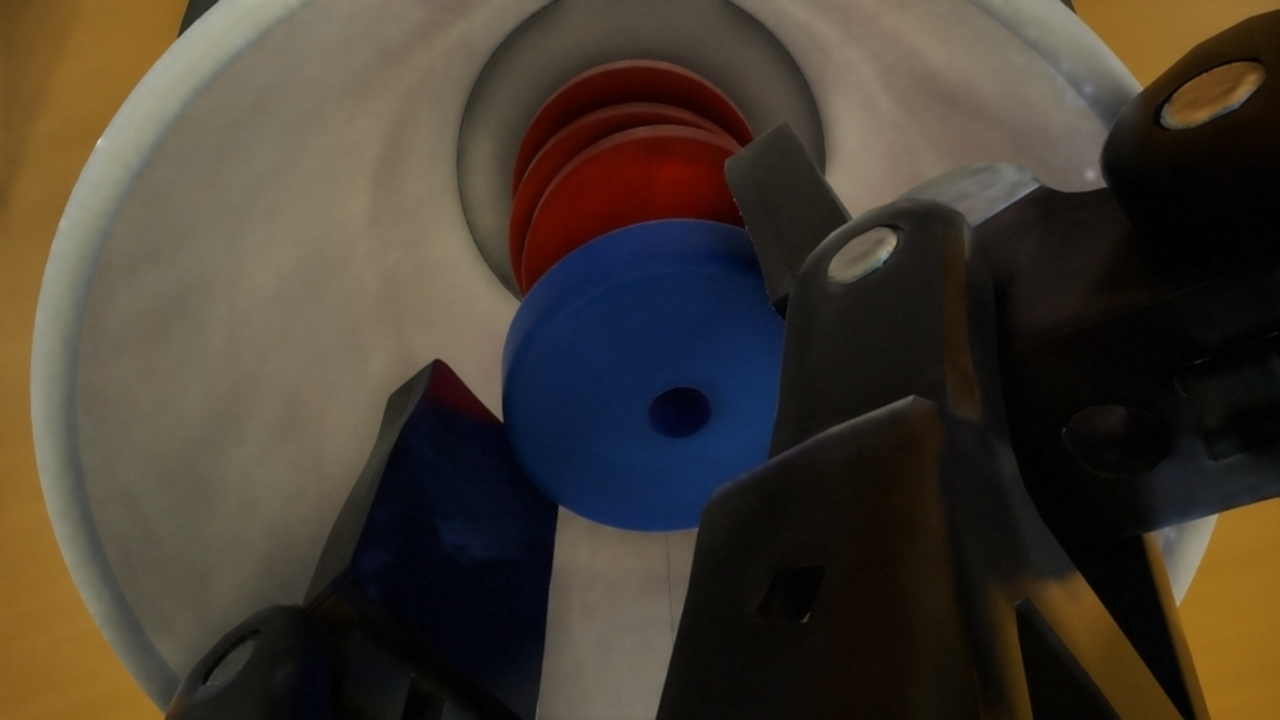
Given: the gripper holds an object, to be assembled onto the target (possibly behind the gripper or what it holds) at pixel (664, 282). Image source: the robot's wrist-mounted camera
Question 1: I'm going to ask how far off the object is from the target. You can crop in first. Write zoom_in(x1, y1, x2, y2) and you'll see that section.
zoom_in(290, 0, 930, 640)
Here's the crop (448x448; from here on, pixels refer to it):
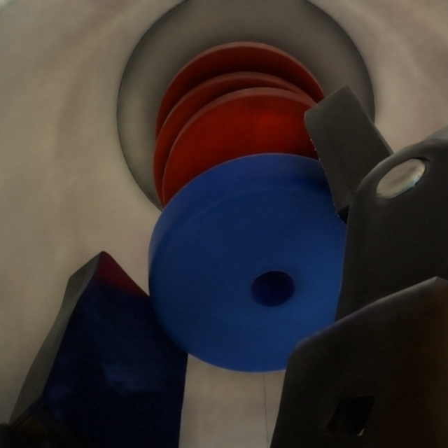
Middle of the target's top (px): (262, 197)
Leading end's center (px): (263, 251)
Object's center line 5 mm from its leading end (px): (268, 270)
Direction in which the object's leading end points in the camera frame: [-0.12, -0.58, 0.81]
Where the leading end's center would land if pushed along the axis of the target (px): (261, 208)
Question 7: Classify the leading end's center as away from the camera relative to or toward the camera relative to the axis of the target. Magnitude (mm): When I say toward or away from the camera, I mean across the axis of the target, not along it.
Away, 2.2 mm
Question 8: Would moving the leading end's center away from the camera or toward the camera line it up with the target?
Toward
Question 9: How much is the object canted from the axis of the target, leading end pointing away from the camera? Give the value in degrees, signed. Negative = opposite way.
-12
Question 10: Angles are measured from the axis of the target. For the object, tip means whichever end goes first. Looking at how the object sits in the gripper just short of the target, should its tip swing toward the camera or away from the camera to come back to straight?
Its tip should swing 12° away from the camera.
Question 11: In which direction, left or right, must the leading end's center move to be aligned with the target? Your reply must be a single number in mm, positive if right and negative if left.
0.1
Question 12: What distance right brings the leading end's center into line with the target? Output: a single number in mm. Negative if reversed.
0.1
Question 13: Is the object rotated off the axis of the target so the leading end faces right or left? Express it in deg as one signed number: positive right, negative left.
-7
